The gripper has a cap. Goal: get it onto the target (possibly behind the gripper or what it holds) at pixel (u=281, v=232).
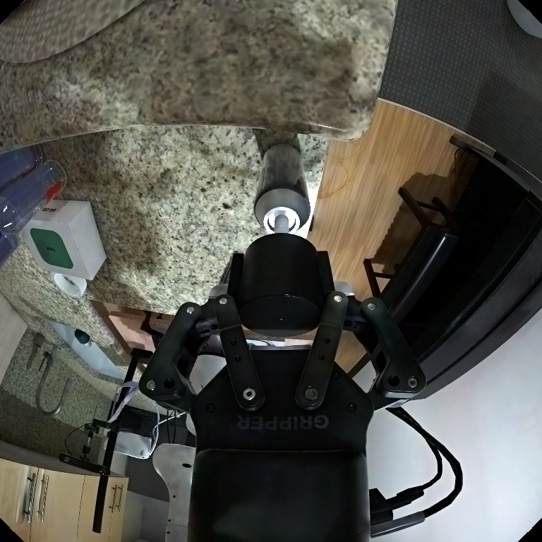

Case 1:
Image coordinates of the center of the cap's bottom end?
(281, 260)
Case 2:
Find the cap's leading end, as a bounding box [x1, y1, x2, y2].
[244, 232, 318, 282]
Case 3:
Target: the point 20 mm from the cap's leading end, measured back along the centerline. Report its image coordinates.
(281, 283)
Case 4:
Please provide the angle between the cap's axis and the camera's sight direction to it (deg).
48
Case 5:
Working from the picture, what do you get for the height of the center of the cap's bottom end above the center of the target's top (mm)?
32.2
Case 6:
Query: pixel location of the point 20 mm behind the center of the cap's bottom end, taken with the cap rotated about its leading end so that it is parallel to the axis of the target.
(281, 281)
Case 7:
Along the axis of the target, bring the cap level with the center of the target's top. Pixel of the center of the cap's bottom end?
(282, 232)
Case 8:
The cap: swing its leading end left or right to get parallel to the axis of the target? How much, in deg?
0°
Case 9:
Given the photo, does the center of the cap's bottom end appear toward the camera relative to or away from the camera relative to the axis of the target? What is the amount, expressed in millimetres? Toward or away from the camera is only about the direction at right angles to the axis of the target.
0.5 mm away
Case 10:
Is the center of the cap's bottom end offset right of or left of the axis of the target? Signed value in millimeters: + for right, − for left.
0.5
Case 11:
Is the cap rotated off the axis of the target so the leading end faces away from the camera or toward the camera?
toward
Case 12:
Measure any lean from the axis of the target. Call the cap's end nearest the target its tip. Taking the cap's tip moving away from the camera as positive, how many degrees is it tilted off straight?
-6°
